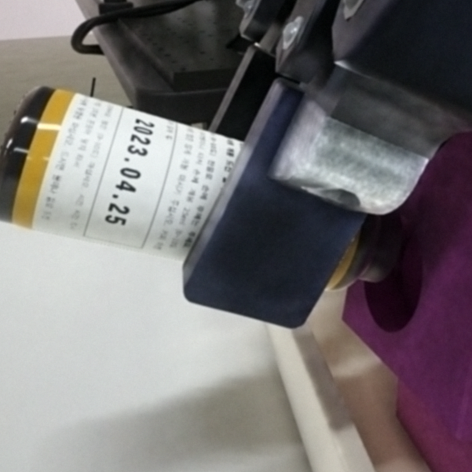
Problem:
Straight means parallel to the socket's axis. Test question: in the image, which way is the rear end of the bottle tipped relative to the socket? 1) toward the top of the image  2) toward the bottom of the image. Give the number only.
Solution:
1
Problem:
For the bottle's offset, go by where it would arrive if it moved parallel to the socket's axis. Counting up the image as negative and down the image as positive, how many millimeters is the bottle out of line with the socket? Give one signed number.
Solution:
-5.7 mm
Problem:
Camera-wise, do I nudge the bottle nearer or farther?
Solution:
farther
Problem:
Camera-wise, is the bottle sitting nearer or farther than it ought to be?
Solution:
nearer
